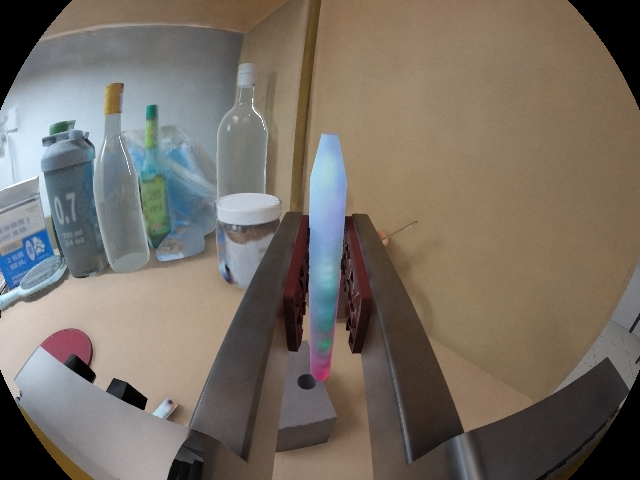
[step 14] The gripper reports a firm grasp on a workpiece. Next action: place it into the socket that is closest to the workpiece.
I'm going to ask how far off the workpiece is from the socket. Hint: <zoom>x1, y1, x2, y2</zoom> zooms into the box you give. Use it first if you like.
<zoom>270, 310, 370, 410</zoom>
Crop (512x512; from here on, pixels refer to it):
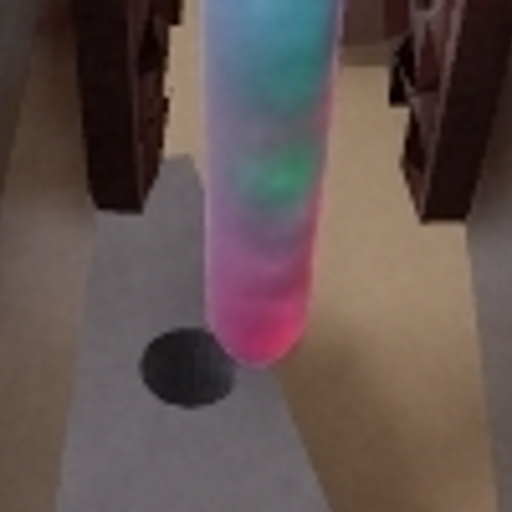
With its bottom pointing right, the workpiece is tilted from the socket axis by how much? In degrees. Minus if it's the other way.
3
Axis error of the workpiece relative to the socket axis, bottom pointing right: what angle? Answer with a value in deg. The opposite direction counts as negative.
3
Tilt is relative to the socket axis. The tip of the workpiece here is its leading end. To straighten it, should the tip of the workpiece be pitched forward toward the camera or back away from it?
The tip should be pitched forward toward the camera.
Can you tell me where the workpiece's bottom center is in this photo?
(256, 335)
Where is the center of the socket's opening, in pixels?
(189, 367)
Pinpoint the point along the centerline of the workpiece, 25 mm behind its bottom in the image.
(261, 230)
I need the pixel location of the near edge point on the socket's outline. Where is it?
(183, 407)
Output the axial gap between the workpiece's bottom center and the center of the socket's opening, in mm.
8.4
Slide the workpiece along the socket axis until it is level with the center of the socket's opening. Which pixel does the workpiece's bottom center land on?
(250, 372)
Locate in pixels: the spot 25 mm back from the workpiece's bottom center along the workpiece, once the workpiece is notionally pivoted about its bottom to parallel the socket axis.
(279, 202)
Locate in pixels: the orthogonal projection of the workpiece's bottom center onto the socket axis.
(193, 330)
